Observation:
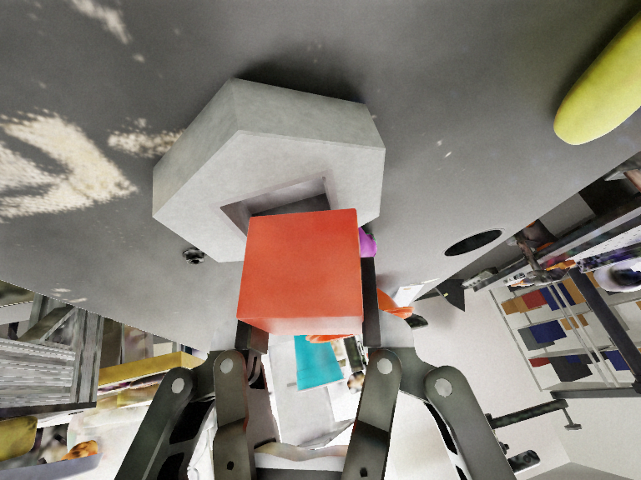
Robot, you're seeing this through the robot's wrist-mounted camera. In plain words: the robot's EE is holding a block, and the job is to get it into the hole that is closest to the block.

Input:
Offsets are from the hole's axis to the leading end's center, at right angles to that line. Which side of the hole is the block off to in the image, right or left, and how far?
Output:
Right, 11 mm

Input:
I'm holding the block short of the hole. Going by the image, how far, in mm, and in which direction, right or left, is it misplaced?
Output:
11 mm, right

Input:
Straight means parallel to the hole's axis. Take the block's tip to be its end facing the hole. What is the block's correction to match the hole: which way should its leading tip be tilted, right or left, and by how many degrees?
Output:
Left, 14 degrees

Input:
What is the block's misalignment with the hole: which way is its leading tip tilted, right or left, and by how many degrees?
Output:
Right, 14 degrees

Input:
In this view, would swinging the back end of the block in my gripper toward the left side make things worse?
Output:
Yes
